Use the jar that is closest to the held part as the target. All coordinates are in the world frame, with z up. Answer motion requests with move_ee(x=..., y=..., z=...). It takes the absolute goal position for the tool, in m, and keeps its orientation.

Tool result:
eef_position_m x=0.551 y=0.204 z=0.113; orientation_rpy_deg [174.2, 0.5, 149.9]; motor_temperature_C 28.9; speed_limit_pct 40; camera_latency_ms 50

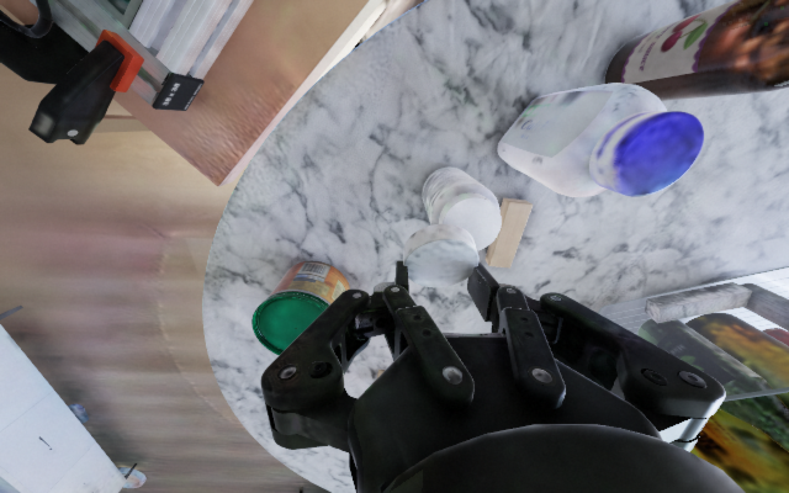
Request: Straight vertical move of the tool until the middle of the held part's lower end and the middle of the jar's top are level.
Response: move_ee(x=0.551, y=0.204, z=0.099)
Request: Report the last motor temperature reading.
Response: 28.9 C
